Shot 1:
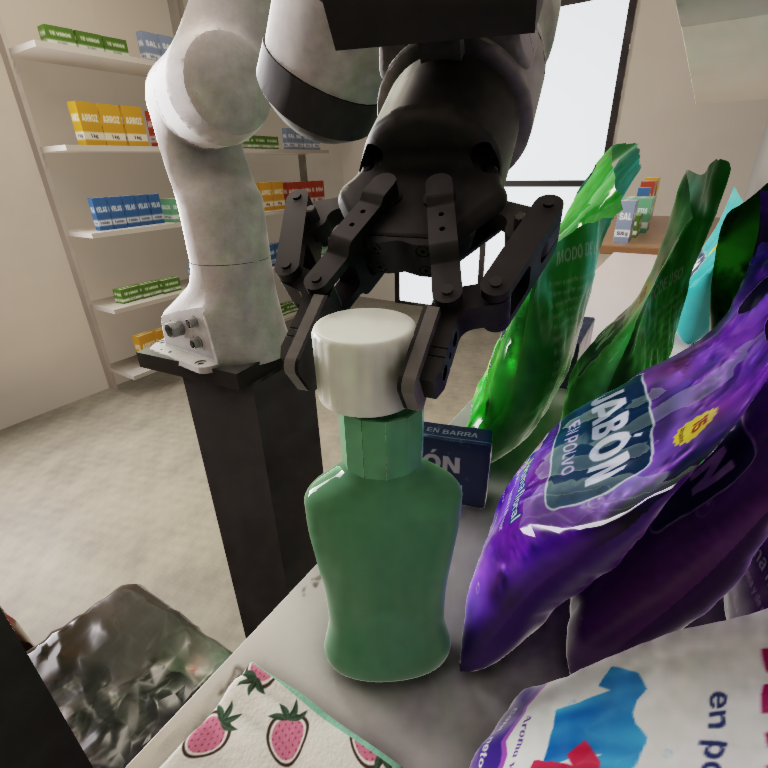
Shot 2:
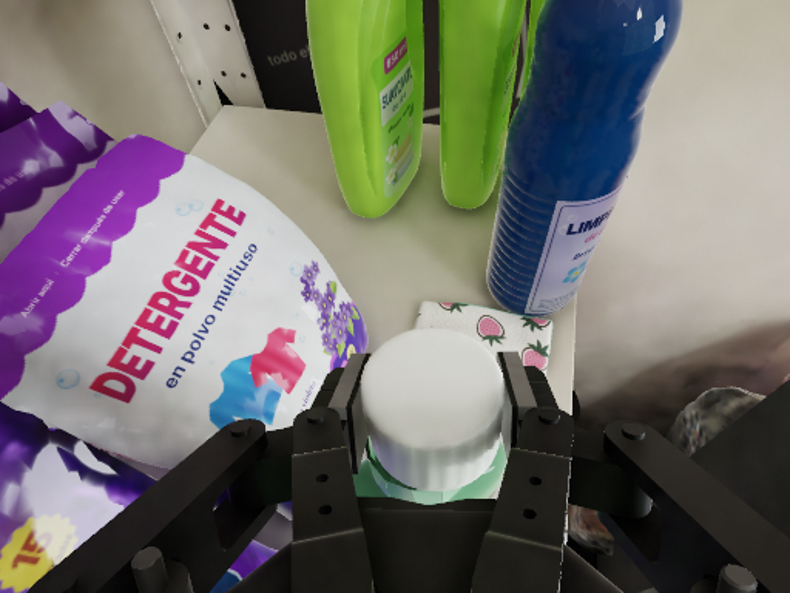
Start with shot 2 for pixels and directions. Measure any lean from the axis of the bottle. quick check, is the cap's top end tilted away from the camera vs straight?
yes
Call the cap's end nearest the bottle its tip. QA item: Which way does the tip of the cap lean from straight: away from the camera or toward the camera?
The tip leans 3.7° toward the camera.
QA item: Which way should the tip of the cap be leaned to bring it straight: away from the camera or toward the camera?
The tip should be leaned 3.7° away from the camera.
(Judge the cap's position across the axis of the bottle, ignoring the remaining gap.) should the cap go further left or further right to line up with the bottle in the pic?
further left
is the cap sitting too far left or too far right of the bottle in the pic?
too far right
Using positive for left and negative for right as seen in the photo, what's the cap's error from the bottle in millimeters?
-6.1 mm
